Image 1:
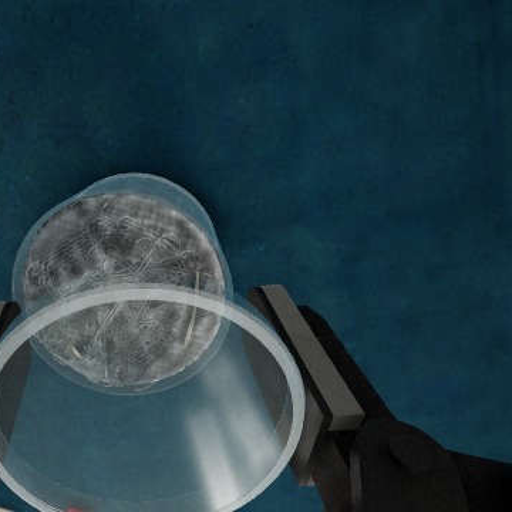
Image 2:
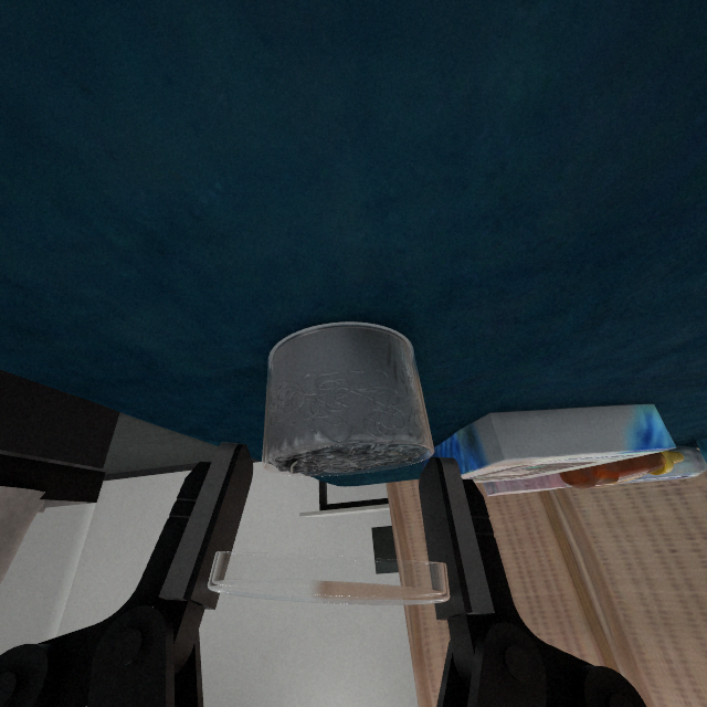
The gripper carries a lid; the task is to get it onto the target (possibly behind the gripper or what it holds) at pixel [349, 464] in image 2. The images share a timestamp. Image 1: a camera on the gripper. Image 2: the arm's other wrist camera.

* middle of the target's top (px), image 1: (118, 302)
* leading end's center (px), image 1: (139, 402)
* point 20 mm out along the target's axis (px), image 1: (103, 343)
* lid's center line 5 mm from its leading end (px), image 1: (140, 422)
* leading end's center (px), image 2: (332, 558)
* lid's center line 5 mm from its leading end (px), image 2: (330, 581)
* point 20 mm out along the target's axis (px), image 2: (354, 532)
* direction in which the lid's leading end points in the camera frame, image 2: [0.04, -0.82, 0.57]
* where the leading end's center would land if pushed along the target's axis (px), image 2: (328, 460)
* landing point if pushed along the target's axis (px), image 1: (148, 337)

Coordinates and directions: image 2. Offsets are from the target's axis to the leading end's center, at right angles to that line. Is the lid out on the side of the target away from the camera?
No

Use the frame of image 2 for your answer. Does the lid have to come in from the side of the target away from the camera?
No

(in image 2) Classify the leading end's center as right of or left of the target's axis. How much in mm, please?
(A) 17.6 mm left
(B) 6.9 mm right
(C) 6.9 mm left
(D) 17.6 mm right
C

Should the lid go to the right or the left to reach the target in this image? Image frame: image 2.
The right

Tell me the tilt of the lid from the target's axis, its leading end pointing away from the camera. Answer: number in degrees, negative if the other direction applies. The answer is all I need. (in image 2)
6

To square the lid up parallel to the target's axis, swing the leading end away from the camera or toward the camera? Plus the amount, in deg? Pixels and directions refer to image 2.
toward, 6°

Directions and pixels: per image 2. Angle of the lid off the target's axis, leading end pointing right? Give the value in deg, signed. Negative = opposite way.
7

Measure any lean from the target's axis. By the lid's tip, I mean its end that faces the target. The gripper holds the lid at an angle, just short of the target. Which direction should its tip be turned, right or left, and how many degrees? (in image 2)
Left, 7 degrees

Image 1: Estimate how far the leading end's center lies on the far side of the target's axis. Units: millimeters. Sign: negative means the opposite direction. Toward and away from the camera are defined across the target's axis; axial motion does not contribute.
7.7

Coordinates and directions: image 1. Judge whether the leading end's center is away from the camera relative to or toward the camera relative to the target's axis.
away
